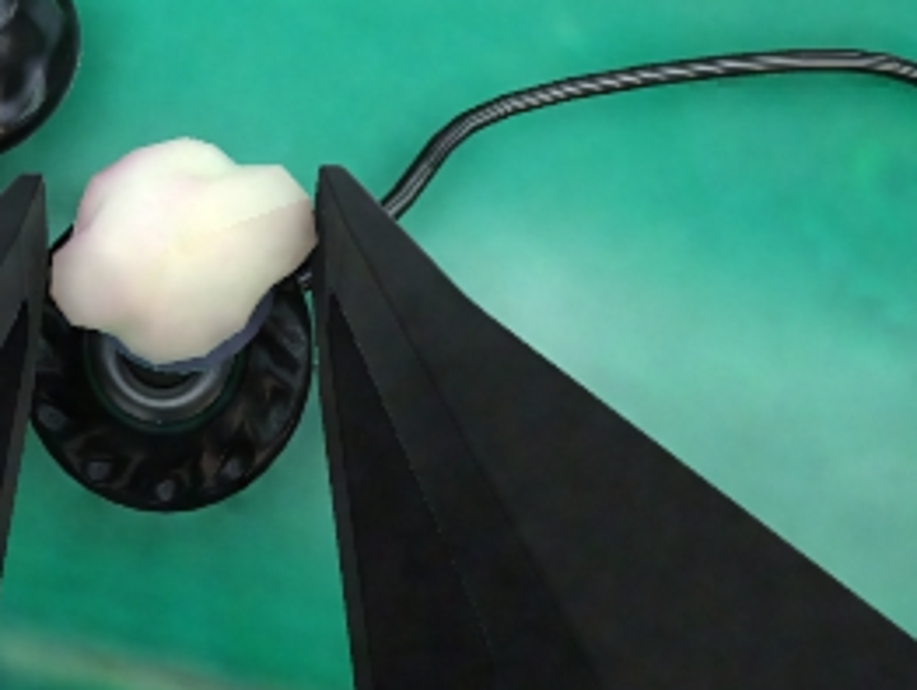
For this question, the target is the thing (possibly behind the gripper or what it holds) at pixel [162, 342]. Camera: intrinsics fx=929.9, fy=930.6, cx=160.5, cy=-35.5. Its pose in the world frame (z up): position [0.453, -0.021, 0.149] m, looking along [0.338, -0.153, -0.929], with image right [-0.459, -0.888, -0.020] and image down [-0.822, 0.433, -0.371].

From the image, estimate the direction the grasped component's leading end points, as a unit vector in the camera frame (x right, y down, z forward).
[0.02, 0.38, 0.93]

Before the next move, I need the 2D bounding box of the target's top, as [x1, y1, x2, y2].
[88, 264, 237, 425]

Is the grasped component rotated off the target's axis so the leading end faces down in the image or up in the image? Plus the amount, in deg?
0°

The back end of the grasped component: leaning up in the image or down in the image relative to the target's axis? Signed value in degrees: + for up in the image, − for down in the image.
0

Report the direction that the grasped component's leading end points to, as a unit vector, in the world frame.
[-0.01, 0.00, -1.00]

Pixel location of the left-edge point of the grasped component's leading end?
[79, 265]

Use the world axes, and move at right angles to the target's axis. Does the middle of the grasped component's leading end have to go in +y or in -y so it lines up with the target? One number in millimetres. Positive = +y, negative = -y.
5.9

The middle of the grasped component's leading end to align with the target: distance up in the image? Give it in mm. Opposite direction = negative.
-9.1

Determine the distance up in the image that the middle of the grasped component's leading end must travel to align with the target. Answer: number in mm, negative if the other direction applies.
-9.1

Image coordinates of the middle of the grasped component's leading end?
[178, 265]

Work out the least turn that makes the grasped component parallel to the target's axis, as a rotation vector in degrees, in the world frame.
[0, -1, 0]

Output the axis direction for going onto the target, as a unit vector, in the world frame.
[0.00, 0.00, -1.00]

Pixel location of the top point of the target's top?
[162, 264]
